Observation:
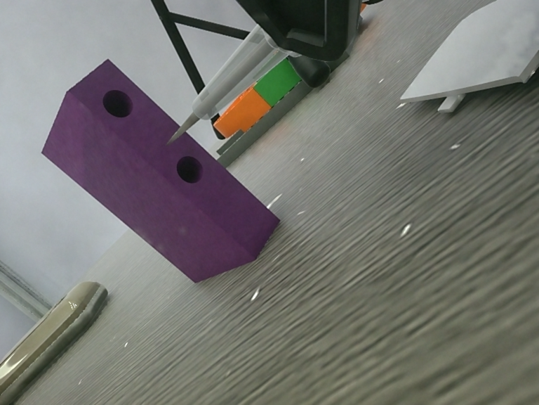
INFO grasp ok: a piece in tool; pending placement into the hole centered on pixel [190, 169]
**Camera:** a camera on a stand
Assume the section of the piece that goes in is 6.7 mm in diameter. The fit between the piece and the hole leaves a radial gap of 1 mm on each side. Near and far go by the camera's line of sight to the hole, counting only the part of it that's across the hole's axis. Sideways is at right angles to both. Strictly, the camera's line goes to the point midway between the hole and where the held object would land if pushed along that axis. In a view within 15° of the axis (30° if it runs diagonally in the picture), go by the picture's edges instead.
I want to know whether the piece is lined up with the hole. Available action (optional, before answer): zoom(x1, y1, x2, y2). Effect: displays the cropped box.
zoom(90, 70, 230, 210)
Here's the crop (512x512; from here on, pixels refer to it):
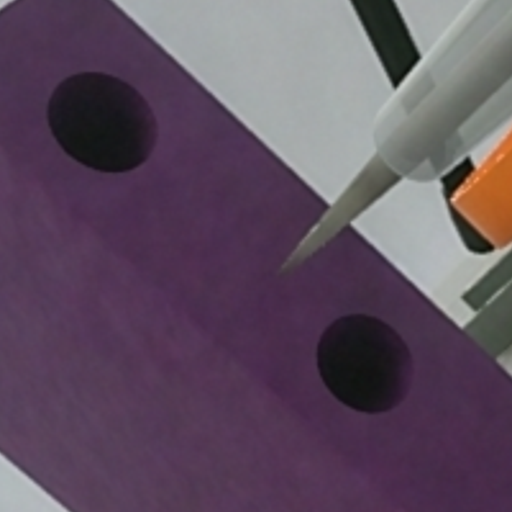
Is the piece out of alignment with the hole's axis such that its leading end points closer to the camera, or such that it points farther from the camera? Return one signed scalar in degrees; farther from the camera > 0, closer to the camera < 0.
1
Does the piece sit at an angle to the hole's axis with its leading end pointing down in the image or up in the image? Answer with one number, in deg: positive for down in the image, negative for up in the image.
-1
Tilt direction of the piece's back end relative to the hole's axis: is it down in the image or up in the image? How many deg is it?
1 degree down
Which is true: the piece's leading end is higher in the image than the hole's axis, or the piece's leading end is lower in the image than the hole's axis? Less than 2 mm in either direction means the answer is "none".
higher
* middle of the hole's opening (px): (365, 363)
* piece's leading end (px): (289, 264)
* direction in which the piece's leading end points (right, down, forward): [-0.53, 0.26, 0.80]
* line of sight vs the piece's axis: 31 degrees
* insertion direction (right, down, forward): [-0.53, 0.29, 0.80]
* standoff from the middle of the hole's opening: 2.7 mm
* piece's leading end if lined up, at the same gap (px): (379, 352)
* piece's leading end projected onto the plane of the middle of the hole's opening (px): (277, 277)
